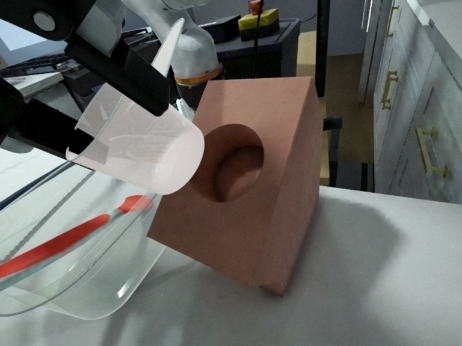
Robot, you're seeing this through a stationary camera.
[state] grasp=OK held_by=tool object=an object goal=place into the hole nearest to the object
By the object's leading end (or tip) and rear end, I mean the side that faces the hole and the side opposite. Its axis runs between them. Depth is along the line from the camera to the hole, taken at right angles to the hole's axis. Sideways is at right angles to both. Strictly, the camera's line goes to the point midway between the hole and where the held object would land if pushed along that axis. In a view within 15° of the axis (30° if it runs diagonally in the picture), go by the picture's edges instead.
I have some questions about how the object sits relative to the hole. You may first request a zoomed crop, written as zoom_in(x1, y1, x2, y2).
zoom_in(50, 30, 320, 300)
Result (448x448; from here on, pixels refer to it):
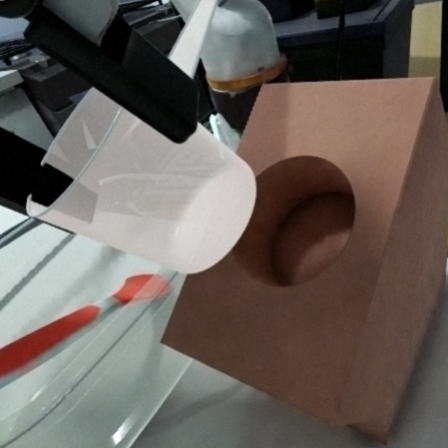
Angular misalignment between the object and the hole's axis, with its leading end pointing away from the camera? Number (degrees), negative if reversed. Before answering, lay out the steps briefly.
If it were straight, the object would be seen about 46° from end-on
It's seen about 59° from end-on
Its rear end leans 59 - 46 = 13° away from the camera, so its leading end points toward the camera
Final answer: -13
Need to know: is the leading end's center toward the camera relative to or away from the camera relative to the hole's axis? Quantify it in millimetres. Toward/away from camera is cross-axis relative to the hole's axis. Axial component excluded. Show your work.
Leading end at (213,217), hole at (288,217)
Gap along the axis ≈ 6.3 mm
Pushed straight in, it lands at (224,223)
Its miss has a component of 48.8 px away from the camera
Scale that way ≈ 2.19 px/mm
Offset = 48.8 / 2.19 = 22.3 mm
Final answer: Away, 22.3 mm
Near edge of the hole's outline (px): (341,251)
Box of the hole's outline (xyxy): [230, 155, 355, 286]
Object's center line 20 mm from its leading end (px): (165,189)
